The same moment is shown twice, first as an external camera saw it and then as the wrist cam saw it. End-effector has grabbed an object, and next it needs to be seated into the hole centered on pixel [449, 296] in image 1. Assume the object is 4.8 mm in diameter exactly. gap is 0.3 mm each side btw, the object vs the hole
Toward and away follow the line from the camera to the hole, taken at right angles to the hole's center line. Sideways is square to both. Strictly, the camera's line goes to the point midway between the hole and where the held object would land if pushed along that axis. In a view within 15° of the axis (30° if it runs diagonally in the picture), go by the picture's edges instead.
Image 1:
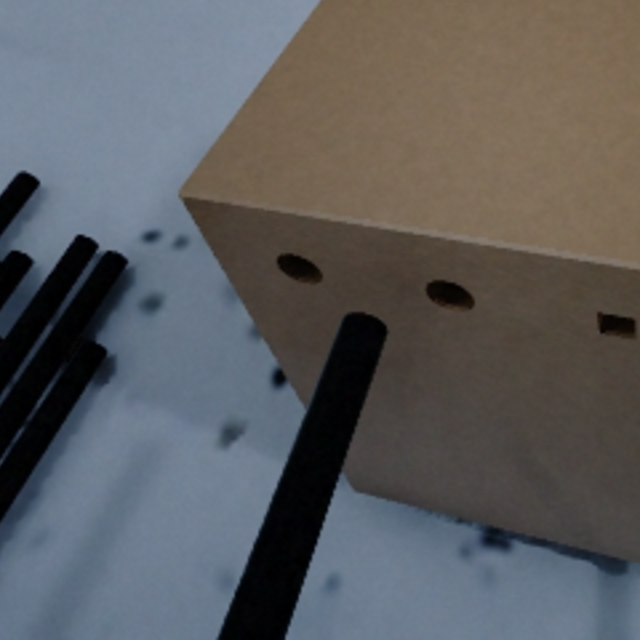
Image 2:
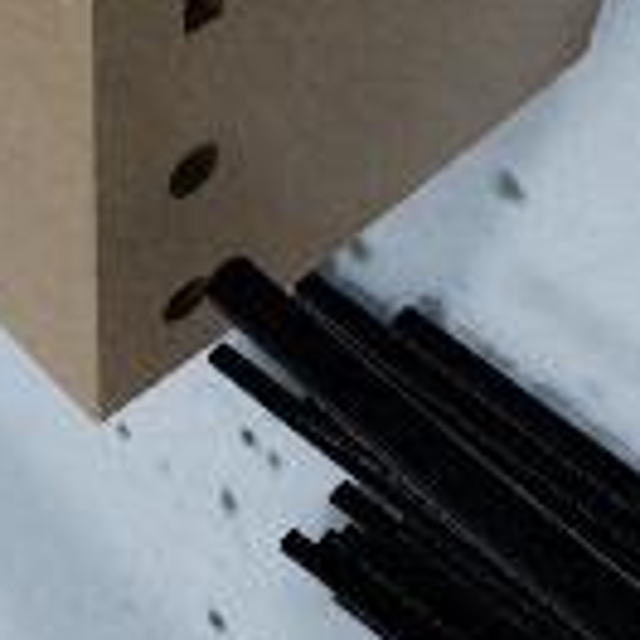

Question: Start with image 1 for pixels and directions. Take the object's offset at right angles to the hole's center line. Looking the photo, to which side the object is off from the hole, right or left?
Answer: Left
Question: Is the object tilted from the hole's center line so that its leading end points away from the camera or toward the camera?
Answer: Away
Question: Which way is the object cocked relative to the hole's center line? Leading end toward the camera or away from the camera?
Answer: Away
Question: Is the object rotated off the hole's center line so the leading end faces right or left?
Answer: Left
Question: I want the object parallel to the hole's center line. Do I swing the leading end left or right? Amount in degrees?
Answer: Right, 5 deg
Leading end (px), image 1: [364, 327]
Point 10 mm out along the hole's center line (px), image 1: [415, 382]
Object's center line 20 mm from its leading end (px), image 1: [291, 529]
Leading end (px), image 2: [227, 280]
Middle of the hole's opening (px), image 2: [194, 170]
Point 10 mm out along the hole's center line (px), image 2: [282, 246]
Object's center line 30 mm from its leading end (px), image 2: [499, 516]
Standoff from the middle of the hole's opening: 6 mm
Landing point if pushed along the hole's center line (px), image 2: [175, 233]
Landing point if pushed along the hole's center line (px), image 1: [388, 276]
